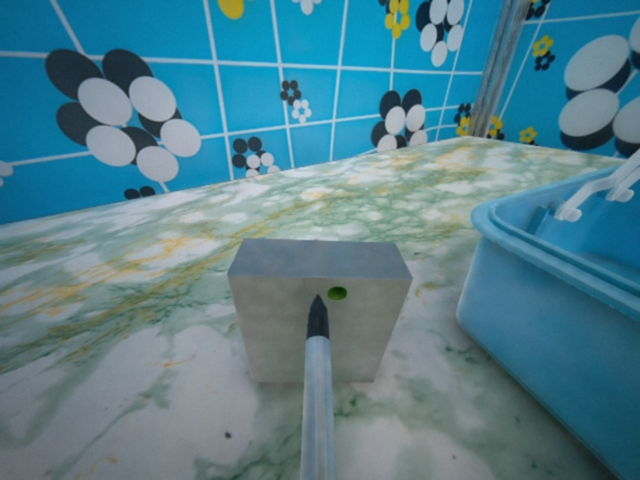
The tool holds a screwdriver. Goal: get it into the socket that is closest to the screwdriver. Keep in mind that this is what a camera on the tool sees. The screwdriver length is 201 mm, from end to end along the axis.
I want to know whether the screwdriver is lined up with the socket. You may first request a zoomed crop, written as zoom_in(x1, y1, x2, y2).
zoom_in(270, 230, 400, 360)
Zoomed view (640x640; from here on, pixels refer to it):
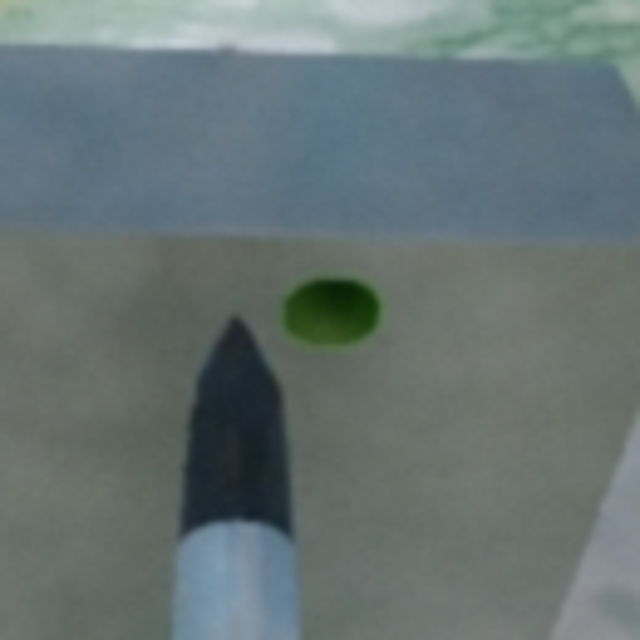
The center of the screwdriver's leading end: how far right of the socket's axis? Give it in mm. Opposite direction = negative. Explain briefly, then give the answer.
Leading end at [235, 321], socket at [331, 313]
Gap along the axis ≈ 6.1 mm
Pushed straight in, it lands at [234, 251]
Its miss has a component of 93.3 px left
Scale that way ≈ 14.81 px/mm
Offset = 93.3 / 14.81 = 6.3 mm
=> -6.3
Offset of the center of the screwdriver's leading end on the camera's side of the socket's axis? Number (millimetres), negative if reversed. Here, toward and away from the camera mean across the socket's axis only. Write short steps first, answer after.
Leading end at [235, 321], socket at [331, 313]
Gap along the axis ≈ 6.1 mm
Pushed straight in, it lands at [234, 251]
Its miss has a component of 67.5 px towards the camera
Scale that way ≈ 10.5 px/mm
Offset = 67.5 / 10.5 = 6.4 mm
=> 6.4
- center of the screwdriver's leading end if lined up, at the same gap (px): [339, 384]
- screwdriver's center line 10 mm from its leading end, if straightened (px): [237, 462]
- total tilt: 1°
